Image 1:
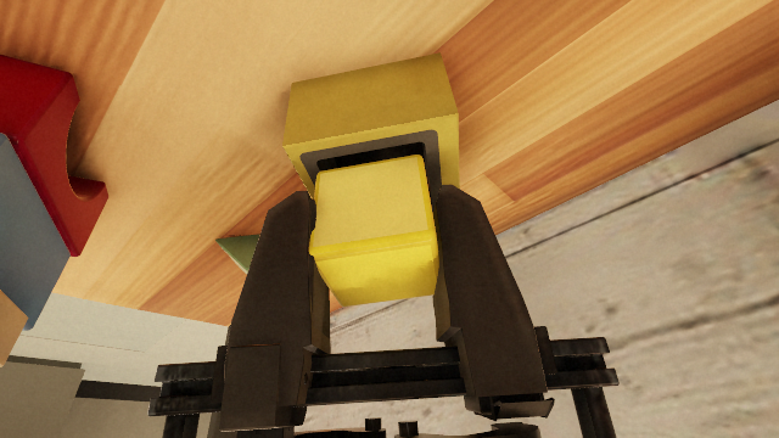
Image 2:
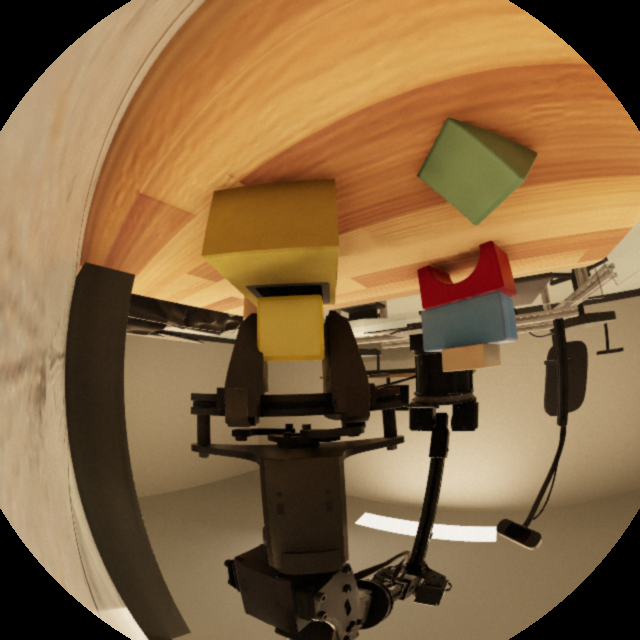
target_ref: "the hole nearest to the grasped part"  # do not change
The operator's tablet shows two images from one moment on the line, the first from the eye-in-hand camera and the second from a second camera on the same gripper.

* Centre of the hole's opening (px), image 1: (379, 185)
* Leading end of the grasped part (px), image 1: (378, 194)
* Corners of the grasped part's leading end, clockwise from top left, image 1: (315, 169), (421, 150), (430, 215), (343, 229)
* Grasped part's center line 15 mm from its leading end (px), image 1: (380, 233)
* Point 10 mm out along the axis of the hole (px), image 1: (381, 211)
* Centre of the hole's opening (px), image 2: (292, 295)
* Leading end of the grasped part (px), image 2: (293, 301)
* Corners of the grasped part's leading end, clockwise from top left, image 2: (256, 296), (321, 293), (323, 305), (270, 307)
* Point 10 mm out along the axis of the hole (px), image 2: (292, 314)
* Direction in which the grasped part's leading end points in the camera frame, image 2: [-0.03, -0.99, 0.13]
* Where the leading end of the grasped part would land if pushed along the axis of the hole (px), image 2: (293, 295)
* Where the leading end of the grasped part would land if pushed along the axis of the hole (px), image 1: (377, 186)
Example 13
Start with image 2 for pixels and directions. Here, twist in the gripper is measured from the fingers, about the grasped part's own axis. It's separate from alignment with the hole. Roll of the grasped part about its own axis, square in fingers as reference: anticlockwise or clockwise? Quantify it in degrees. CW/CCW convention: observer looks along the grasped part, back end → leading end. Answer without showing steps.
Anticlockwise, 9°
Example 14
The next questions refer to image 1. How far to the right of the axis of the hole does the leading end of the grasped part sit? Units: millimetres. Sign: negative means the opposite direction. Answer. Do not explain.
-1
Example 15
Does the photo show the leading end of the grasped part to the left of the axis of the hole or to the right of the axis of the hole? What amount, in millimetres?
Left, 1 mm
